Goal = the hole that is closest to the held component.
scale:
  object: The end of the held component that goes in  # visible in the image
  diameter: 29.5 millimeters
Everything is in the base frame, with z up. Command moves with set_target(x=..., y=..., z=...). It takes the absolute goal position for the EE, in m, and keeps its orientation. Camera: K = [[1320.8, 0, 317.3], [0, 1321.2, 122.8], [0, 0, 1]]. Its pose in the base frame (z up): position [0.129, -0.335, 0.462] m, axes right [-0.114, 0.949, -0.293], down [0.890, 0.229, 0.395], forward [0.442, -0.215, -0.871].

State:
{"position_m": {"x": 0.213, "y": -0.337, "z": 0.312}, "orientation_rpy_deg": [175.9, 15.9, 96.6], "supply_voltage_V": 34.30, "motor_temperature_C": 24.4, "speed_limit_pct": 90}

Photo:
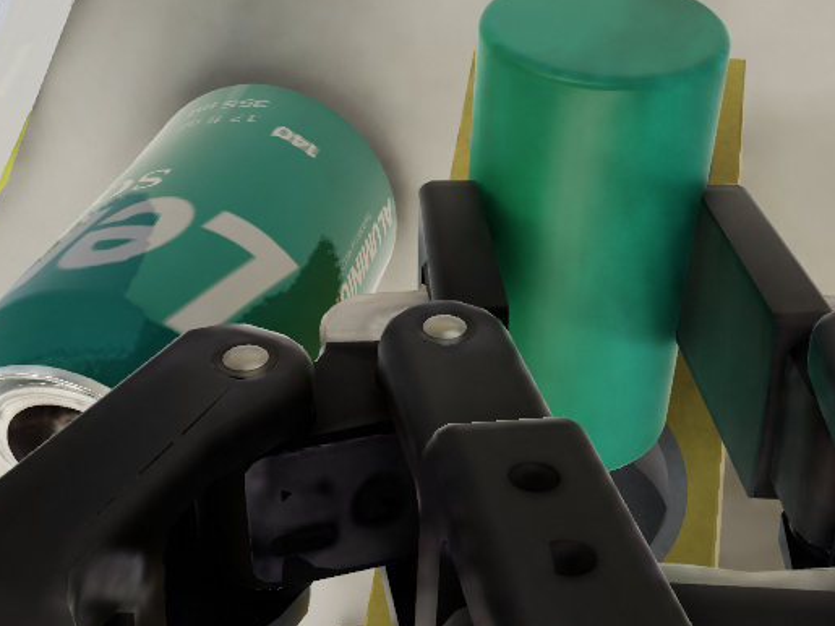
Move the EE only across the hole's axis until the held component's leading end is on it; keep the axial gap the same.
set_target(x=0.216, y=-0.337, z=0.316)
